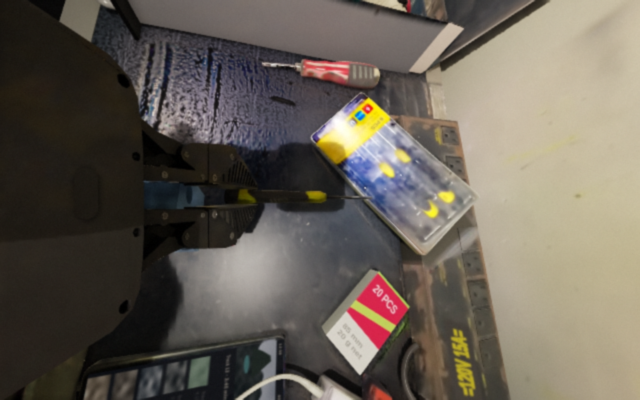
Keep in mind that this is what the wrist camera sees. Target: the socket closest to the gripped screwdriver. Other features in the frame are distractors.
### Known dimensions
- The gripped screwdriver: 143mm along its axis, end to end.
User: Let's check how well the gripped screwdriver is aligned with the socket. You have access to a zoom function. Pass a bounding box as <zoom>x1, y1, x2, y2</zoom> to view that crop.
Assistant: <zoom>130, 130, 290, 290</zoom>
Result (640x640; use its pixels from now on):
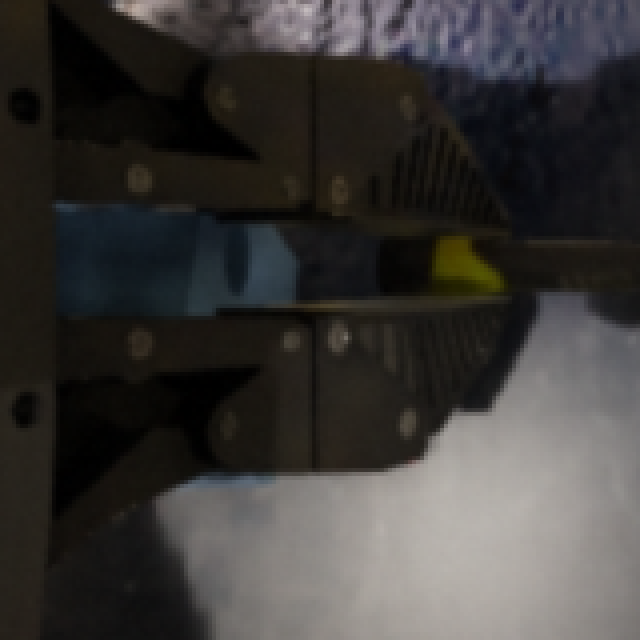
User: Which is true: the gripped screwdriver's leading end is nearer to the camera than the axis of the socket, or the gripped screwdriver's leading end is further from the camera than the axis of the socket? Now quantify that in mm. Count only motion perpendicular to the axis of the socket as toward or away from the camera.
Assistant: Hard to tell from this view: probably between 7 mm nearer and 5 mm further. A closer look or another angle would help.
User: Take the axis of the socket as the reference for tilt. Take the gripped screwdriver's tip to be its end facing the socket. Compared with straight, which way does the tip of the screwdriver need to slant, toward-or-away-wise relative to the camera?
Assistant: Toward the camera
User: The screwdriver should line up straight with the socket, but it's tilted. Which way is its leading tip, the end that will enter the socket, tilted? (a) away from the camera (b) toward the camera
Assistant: a
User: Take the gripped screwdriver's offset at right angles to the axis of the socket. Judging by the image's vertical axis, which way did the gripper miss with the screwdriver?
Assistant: Down
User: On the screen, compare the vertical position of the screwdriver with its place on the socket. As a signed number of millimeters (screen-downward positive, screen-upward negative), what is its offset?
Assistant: +2 mm
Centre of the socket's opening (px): x=237, y=257
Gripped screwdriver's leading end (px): x=385, y=266
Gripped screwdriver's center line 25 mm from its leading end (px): x=495, y=267
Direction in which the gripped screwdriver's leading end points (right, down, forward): [-0.99, -0.01, -0.14]
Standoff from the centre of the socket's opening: 32 mm
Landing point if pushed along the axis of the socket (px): x=232, y=265
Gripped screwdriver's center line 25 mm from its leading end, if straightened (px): x=496, y=267
